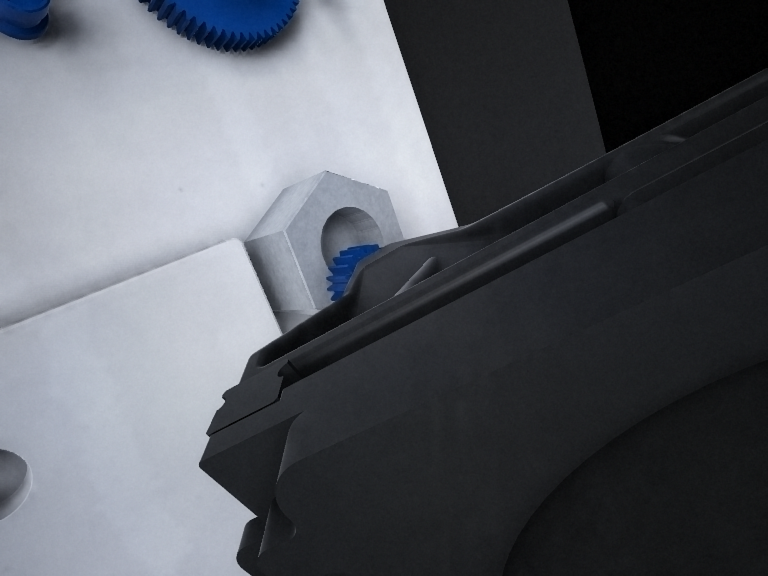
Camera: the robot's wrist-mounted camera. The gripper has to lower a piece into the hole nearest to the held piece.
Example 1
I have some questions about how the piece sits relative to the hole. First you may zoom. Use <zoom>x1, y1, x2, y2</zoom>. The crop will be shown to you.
<zoom>200, 130, 450, 380</zoom>
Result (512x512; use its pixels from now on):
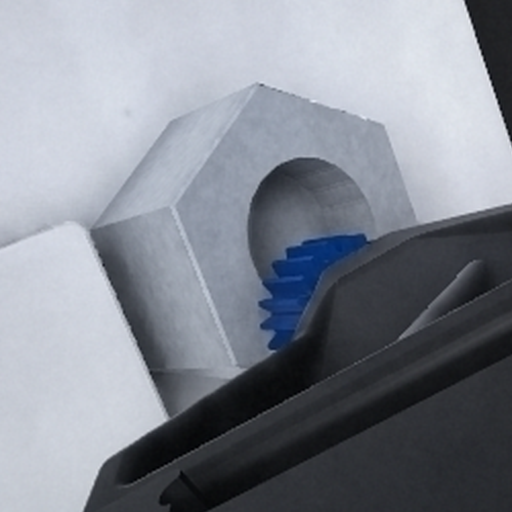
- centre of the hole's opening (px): (315,236)
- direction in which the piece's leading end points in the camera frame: [-0.62, 0.02, 0.79]
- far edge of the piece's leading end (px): (373,299)
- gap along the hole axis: 2 mm
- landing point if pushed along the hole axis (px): (311,310)
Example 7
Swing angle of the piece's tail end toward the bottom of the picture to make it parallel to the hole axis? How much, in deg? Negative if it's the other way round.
-2
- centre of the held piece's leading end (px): (318,309)
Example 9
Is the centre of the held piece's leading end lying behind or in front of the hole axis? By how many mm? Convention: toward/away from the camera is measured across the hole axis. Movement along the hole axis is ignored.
3 mm in front
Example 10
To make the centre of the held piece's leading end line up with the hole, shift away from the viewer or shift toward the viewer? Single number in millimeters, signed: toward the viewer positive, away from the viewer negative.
-3
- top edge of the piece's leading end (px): (308,239)
